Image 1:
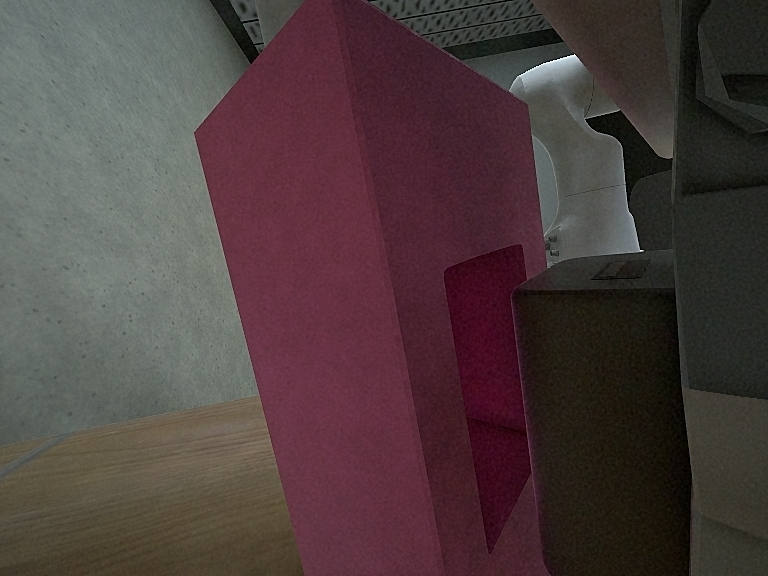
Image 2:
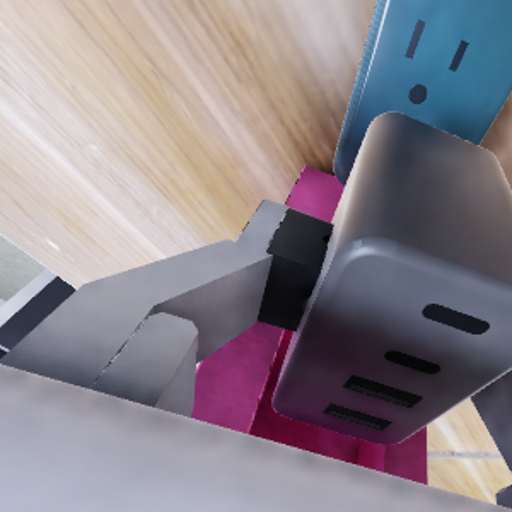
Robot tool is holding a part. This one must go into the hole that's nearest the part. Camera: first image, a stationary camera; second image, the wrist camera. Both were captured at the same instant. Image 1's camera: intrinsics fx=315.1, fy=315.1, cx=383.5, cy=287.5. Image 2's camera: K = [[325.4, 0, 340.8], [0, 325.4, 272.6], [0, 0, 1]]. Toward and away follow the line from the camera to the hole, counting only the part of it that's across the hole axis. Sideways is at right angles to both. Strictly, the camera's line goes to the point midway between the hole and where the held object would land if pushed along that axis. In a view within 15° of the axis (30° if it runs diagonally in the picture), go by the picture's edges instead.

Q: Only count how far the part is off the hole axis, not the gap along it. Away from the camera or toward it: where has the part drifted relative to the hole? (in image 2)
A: Away from it

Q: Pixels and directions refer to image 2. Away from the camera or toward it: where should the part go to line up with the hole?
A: Toward it
